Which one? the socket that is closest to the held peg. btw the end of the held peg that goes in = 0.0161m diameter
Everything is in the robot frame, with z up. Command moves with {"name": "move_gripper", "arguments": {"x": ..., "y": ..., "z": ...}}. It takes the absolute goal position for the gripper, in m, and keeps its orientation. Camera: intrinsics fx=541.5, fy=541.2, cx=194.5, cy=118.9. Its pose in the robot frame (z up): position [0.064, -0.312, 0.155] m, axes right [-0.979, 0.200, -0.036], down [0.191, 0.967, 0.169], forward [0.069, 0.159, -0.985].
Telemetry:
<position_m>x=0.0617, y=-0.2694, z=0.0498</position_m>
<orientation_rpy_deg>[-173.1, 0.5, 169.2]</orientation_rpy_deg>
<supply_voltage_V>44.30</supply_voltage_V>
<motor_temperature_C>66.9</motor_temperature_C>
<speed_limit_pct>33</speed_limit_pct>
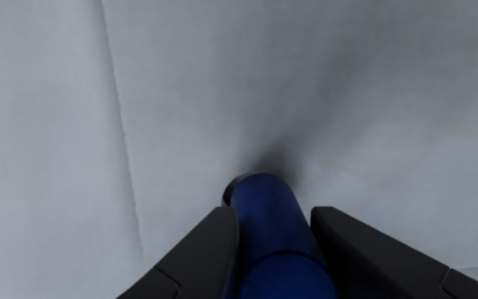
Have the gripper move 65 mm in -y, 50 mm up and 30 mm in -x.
{"name": "move_gripper", "arguments": {"x": 0.0317, "y": -0.3344, "z": 0.0998}}
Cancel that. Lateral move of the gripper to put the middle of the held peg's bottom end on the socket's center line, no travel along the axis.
{"name": "move_gripper", "arguments": {"x": 0.0636, "y": -0.2676, "z": 0.0498}}
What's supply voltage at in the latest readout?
44.30 V
